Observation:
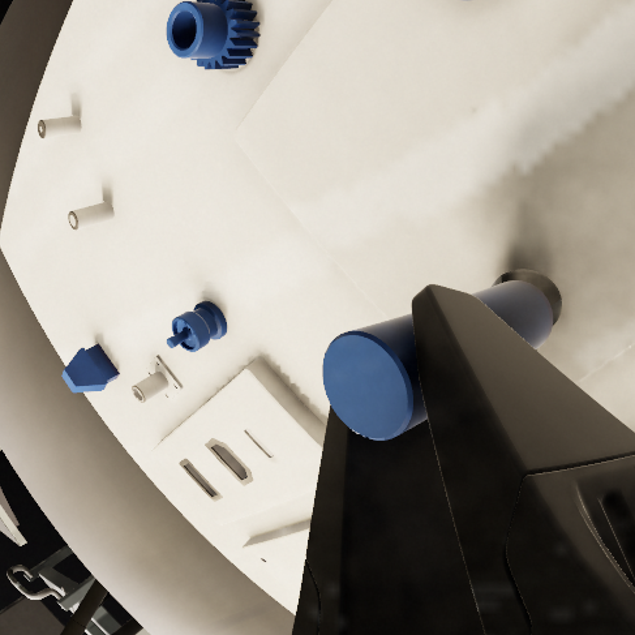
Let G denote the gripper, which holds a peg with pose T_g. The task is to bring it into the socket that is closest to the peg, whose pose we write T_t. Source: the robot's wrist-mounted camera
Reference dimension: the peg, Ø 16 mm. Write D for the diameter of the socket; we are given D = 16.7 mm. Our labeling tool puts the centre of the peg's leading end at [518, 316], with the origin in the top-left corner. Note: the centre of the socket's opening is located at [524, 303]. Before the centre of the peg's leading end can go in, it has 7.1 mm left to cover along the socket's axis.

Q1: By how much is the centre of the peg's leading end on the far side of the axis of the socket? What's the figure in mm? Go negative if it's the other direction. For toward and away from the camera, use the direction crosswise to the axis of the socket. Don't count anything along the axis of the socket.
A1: 0

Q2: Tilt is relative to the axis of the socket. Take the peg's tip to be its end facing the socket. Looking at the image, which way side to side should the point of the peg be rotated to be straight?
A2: Left

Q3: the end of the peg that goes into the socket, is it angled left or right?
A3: right

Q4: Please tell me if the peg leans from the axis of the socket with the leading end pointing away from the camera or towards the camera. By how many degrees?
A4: away, 8.4°

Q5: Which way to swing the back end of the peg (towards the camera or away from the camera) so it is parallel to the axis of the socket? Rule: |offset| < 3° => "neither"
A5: away
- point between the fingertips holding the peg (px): [403, 332]
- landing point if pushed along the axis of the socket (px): [524, 302]
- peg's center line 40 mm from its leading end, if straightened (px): [462, 437]
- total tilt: 19.4°
